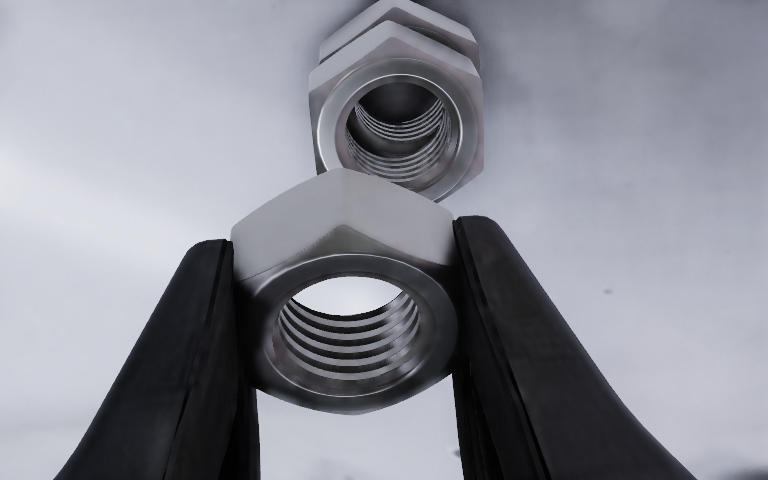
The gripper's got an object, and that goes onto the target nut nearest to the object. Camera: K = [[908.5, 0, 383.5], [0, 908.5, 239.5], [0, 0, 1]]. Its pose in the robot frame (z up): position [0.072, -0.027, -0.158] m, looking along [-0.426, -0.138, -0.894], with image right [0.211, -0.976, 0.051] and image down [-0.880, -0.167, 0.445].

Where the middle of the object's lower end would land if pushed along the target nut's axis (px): [342, 167]
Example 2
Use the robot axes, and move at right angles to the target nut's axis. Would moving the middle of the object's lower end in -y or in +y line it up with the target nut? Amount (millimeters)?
-y, 6 mm
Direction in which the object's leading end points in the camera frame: [-0.07, -0.62, 0.78]
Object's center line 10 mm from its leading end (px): [349, 323]
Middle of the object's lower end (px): [345, 260]
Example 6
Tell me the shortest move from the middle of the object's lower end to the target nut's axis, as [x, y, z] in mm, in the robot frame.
[5.9, -6.4, 0.0]
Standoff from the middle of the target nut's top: 28 mm
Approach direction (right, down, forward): [-0.05, -0.45, 0.89]
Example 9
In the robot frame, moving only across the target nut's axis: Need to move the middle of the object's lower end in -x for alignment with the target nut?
No
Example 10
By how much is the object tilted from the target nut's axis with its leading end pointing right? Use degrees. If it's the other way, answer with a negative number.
-0.3
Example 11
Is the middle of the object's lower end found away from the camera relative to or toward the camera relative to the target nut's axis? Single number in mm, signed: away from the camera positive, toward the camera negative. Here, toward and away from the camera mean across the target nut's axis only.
+4
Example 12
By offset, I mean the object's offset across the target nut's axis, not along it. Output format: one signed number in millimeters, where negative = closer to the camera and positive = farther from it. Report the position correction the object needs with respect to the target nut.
-4
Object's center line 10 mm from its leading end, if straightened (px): [346, 307]
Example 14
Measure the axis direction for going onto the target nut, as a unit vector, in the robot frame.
[0.00, 0.00, -1.00]
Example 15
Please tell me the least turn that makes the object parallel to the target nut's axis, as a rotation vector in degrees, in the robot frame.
[-4, 11, 0]
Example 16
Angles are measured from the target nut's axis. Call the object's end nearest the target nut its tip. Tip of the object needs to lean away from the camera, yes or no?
Yes
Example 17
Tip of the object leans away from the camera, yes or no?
No
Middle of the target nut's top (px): [397, 136]
